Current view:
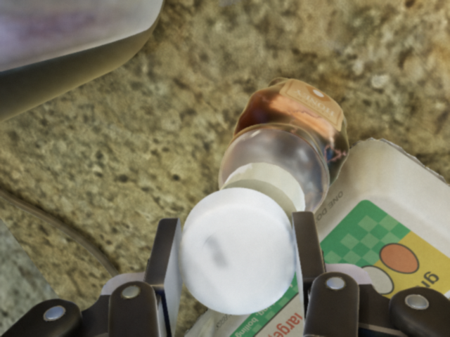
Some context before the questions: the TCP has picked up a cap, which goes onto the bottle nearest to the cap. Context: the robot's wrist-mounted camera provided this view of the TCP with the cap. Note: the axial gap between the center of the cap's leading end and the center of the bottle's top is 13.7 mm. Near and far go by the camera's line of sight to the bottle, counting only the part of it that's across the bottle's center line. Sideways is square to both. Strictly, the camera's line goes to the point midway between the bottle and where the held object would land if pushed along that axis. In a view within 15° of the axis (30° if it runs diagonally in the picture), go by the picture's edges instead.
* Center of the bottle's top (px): (254, 220)
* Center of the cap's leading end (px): (237, 241)
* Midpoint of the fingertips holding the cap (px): (237, 236)
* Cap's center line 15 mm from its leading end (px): (237, 257)
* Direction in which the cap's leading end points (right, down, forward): [0.04, -0.20, 0.98]
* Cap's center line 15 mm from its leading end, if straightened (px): (226, 264)
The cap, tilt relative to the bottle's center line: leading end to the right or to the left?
Left
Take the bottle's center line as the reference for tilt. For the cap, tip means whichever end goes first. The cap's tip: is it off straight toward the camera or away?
Away, by 17°.
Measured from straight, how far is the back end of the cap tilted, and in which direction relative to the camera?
17°, toward the camera
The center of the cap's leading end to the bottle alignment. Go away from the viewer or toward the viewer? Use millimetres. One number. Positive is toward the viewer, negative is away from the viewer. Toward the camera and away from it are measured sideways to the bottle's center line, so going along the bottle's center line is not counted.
2.8
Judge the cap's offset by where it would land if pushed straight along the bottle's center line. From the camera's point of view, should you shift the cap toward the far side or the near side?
The near side
